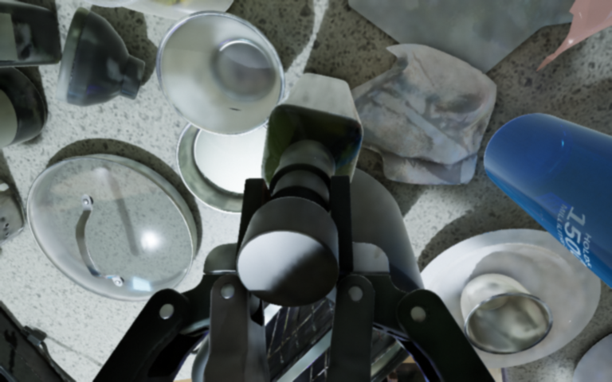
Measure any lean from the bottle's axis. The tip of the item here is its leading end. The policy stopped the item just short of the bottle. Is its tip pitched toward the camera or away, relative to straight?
Its tip is pitched toward the camera.

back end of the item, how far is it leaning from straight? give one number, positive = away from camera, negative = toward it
+4.4°

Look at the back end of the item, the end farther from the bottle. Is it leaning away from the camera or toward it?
Away

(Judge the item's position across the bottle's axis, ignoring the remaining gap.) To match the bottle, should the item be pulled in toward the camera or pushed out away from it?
Pushed out

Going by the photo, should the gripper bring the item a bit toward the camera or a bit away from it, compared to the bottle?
A bit away from the camera, 3 mm.
